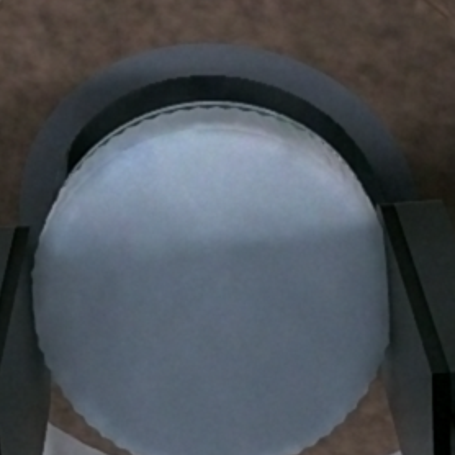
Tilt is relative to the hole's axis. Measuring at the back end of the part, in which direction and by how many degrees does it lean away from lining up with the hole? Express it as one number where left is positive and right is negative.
-4°
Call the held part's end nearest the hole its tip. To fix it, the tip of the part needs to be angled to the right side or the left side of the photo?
It needs to be angled to the right side.
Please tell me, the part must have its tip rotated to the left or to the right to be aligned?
To the right.
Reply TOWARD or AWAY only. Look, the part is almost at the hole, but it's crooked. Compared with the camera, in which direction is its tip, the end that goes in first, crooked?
AWAY
